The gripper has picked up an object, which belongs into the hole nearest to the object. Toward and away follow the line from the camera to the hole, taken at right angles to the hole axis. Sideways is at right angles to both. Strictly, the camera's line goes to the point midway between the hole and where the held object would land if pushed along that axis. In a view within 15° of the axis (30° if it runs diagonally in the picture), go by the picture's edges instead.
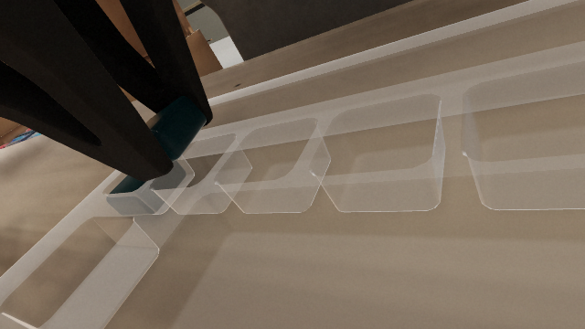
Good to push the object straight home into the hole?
No. Swing the object's upper end 8° to the right and 7° nearer to the camera, pivoting on its leading end. Turn it 9° clockwise, as seen from its upper end. Shift the object 1.5 mm to the right and 2.3 mm nearer to the camera. Then push it straight in.
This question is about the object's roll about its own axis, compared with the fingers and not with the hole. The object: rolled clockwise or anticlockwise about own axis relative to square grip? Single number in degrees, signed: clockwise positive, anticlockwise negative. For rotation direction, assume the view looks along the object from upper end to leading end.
-11
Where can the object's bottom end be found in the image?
(176, 149)
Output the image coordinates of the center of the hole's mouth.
(192, 161)
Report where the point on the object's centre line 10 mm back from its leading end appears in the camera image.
(149, 123)
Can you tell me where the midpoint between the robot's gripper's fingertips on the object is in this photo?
(182, 149)
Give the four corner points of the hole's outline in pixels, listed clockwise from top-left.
(189, 142), (239, 132), (197, 185), (145, 190)
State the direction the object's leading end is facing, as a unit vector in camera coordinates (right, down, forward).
[0.59, 0.68, 0.44]
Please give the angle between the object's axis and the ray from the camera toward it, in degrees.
79°
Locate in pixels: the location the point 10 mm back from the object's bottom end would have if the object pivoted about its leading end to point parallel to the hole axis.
(153, 121)
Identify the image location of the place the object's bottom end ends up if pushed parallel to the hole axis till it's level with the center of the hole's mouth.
(187, 162)
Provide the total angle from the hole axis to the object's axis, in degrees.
10°
